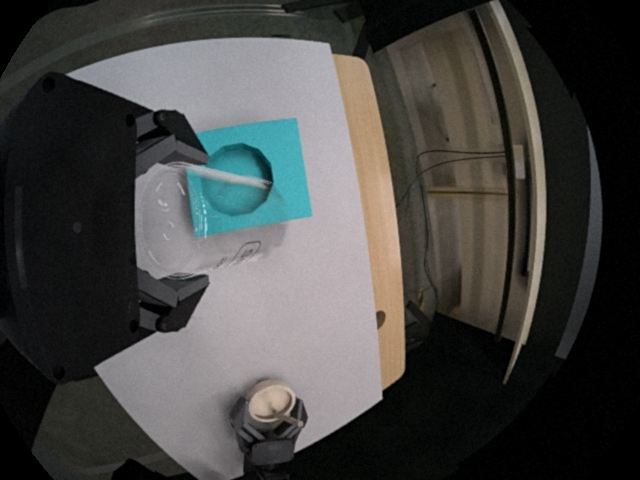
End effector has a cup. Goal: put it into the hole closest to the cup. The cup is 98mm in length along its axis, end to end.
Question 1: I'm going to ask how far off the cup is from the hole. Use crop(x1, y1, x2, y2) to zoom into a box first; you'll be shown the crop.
crop(100, 100, 360, 360)
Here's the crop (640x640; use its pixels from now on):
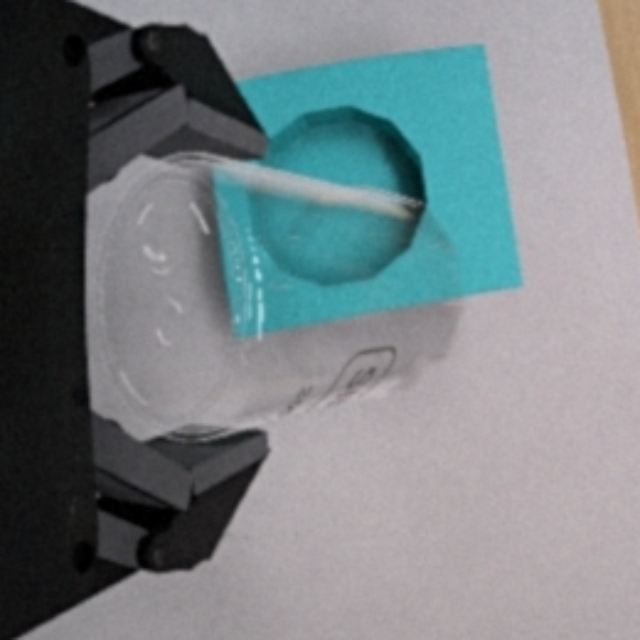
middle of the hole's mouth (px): x=335, y=193
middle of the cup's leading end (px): x=372, y=293
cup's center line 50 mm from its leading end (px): x=282, y=294
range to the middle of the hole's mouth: 25.8 cm
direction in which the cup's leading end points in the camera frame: [0.30, -0.08, 0.95]
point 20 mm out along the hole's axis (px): x=330, y=184

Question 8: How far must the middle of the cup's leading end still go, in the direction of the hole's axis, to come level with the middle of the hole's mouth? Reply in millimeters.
Can't tell exactly from nearly end-on: probably 17 to 44 mm. A look from the side would settle it.
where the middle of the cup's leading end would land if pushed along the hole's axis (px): x=375, y=295

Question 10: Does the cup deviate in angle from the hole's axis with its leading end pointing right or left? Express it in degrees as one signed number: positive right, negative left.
+31

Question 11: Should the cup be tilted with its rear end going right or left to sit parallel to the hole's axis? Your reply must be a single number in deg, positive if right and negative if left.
+31

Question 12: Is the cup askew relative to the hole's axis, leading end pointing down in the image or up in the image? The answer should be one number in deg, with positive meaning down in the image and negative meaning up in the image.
-1

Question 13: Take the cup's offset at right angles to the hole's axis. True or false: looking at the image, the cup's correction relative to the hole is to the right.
False

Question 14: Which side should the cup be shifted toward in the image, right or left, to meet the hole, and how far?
Left, 17 mm

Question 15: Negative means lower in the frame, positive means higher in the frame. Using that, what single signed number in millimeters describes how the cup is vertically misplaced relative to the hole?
-42 mm
